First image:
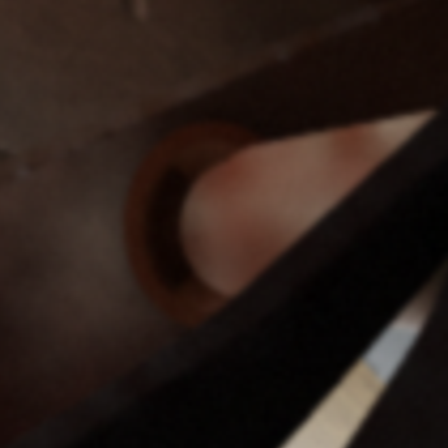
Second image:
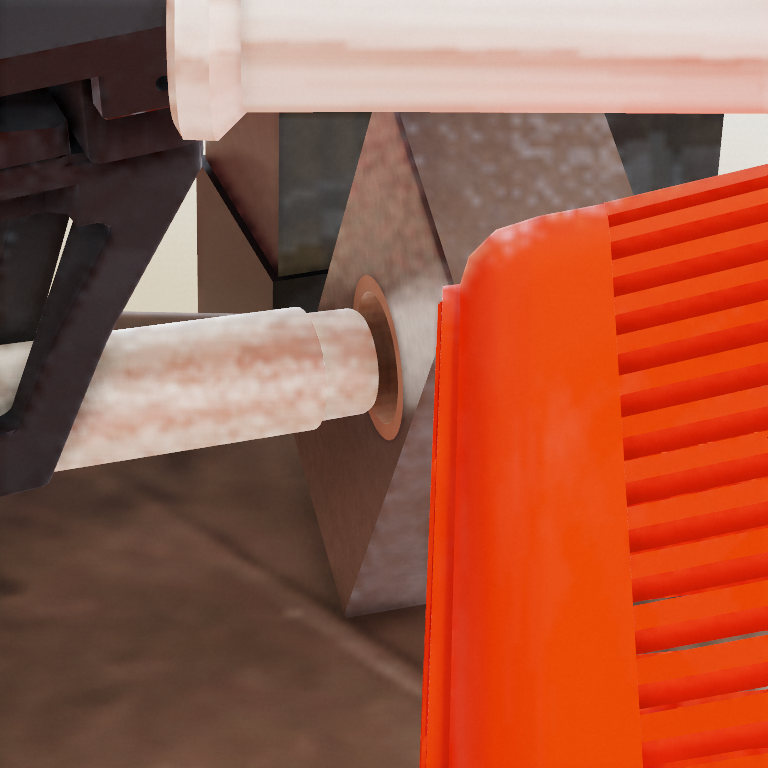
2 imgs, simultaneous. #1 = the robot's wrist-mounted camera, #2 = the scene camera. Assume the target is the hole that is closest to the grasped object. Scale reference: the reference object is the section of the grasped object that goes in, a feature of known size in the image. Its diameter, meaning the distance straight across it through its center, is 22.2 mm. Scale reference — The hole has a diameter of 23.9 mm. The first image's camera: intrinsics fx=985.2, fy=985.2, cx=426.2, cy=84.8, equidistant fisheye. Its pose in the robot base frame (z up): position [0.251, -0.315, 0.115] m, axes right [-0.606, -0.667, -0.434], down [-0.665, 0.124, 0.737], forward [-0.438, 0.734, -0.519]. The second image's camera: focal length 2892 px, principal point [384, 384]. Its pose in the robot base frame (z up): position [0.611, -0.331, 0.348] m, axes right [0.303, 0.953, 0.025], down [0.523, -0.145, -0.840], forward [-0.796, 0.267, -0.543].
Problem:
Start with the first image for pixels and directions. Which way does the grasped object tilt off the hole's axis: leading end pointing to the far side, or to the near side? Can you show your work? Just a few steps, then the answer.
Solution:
Leading end at [239, 227]
10 mm back along its center line: [273, 227]
If it were straight, that would be at [278, 227]
The difference has a component of 4.9 px to the near side
At about 6.35 px/mm, that's 4.9 / 6.35 = 0.8 mm
Its tail end leans asin(0.8 / 10) = 5° that way, so its leading end points to the far side
So: far side
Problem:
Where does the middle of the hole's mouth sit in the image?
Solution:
[219, 226]
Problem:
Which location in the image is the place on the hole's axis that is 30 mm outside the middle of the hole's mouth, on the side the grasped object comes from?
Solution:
[347, 224]
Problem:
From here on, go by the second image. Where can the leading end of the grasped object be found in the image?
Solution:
[360, 360]
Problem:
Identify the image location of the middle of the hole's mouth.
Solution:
[377, 357]
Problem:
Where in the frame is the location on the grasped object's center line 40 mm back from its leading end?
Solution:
[146, 391]
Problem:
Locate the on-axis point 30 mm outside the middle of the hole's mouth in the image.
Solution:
[214, 382]
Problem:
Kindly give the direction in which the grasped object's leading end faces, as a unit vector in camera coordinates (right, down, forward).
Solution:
[0.93, -0.14, 0.34]
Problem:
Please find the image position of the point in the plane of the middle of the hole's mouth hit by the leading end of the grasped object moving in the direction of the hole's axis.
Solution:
[374, 358]
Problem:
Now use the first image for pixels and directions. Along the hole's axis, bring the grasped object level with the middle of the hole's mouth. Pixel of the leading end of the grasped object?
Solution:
[230, 227]
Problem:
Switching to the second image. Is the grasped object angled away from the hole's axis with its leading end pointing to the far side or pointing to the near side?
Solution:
far side
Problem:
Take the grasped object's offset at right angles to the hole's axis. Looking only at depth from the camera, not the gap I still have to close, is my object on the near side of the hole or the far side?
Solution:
It's on the far side.
